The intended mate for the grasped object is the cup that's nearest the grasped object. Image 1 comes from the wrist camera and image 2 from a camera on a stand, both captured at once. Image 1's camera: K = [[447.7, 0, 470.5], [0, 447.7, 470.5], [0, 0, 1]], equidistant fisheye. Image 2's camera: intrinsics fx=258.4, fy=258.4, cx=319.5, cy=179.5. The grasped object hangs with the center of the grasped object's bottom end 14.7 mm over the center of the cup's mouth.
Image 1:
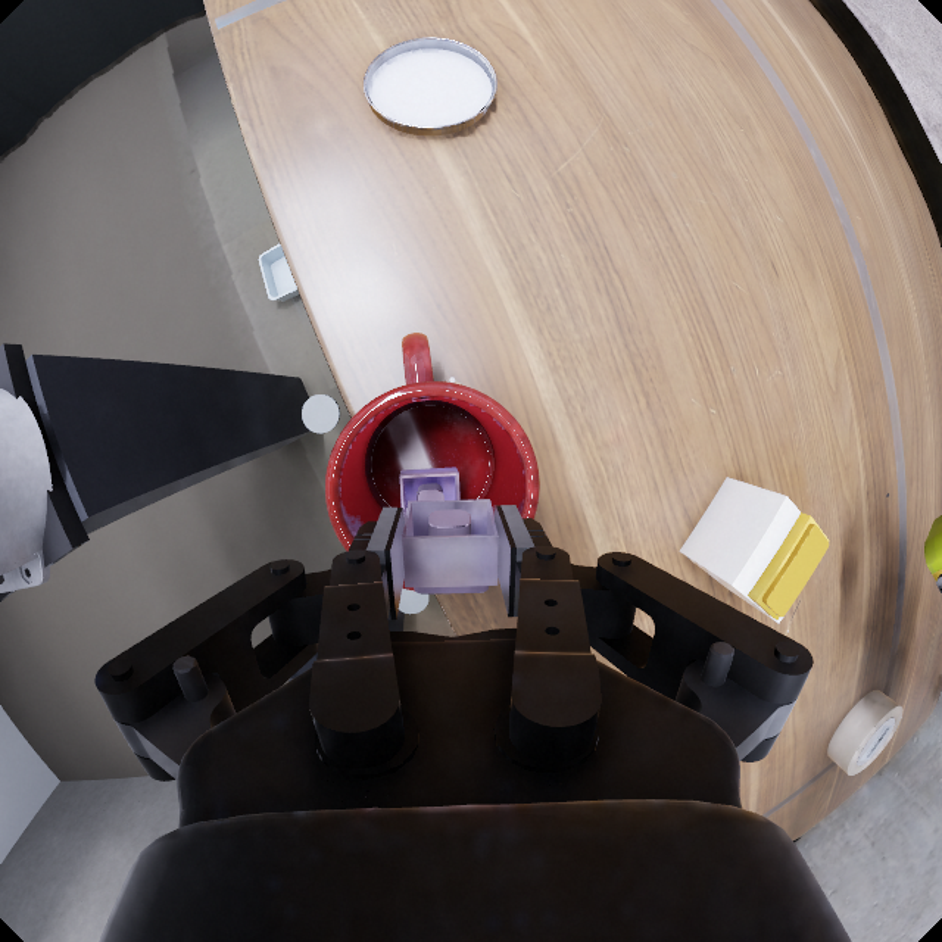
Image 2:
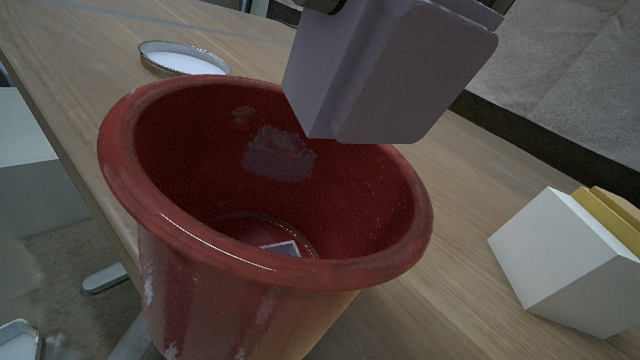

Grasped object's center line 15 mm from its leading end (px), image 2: [376, 60]
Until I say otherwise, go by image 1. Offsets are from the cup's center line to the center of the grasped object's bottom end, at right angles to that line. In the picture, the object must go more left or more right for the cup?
More left
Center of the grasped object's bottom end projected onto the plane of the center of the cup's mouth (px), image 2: [326, 159]
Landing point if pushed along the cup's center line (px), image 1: [447, 512]
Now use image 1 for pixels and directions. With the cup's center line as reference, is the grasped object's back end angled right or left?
Left
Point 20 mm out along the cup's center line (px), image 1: [434, 504]
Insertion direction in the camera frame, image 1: [-0.11, -0.17, 0.98]
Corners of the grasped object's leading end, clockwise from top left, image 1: [408, 500], [490, 499], [489, 543], [411, 544]
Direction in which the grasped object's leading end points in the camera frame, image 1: [-0.05, -0.31, 0.95]
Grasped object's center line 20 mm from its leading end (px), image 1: [450, 546]
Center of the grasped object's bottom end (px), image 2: [347, 114]
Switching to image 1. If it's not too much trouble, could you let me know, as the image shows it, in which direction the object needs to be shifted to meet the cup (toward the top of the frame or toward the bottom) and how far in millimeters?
Toward the top of the frame, 9 mm
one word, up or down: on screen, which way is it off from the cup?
down
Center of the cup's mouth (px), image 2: [297, 140]
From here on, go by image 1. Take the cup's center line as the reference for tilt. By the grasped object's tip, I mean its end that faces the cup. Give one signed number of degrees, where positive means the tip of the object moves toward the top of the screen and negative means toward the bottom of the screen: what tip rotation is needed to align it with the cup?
-9
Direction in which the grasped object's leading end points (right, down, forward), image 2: [-0.36, 0.64, 0.67]
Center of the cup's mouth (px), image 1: [433, 492]
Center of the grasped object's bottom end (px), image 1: [449, 522]
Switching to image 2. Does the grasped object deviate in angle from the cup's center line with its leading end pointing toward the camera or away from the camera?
Away
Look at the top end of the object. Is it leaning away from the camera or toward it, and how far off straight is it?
Toward the camera, 9 degrees
